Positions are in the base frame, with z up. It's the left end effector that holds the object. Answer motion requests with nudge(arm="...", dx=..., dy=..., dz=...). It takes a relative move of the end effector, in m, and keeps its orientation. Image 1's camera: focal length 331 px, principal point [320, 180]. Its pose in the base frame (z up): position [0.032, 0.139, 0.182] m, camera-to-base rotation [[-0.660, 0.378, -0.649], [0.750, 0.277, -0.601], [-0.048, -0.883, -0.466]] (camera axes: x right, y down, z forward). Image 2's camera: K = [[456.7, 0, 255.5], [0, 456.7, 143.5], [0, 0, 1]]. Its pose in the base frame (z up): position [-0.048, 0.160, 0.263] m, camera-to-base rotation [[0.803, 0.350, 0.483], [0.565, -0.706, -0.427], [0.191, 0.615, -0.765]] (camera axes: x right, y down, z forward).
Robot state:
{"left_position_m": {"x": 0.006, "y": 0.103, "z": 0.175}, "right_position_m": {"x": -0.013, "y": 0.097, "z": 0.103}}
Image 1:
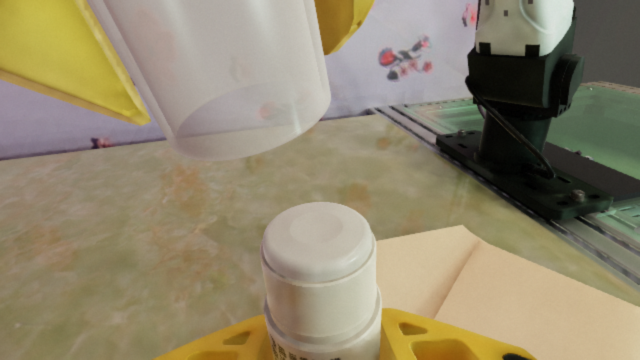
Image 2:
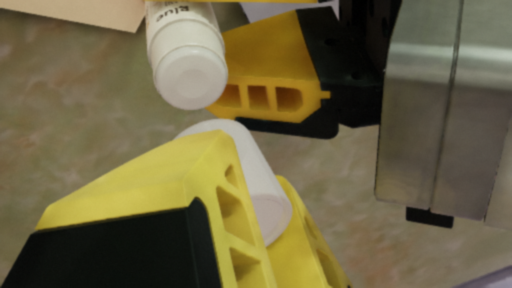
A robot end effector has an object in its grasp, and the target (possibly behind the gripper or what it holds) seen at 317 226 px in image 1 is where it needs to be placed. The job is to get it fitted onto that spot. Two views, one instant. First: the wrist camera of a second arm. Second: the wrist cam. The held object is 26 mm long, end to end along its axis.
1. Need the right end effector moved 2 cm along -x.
nudge(arm="right", dx=-0.020, dy=0.000, dz=0.000)
